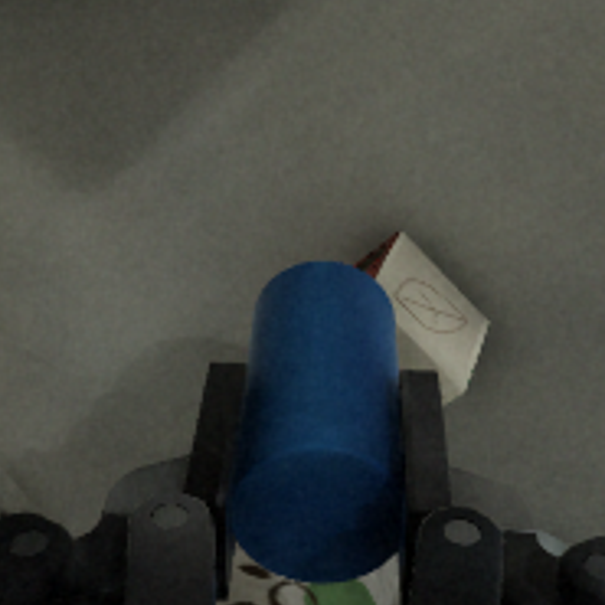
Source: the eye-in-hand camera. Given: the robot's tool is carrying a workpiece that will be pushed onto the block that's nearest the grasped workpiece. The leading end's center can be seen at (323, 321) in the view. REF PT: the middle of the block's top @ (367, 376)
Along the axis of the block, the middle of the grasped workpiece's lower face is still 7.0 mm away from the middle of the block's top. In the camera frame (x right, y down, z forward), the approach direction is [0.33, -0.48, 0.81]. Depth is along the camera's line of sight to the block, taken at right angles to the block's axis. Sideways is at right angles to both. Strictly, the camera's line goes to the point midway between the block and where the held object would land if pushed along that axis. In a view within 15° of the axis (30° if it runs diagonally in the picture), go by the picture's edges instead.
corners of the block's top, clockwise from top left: (273, 360), (367, 291), (466, 393), (367, 455)
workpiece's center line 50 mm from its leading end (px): (318, 479)
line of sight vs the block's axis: 37 degrees
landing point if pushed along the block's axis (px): (333, 304)
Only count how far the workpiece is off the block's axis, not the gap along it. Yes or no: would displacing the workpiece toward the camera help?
No
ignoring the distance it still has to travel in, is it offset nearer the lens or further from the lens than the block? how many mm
nearer the lens, 13 mm
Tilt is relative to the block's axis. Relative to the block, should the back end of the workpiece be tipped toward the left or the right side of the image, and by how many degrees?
Toward the left side, 15 degrees
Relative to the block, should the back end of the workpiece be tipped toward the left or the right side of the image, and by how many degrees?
Toward the left side, 15 degrees
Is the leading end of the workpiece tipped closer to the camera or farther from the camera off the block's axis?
farther
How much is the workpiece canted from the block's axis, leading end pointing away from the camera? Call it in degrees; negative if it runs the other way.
6
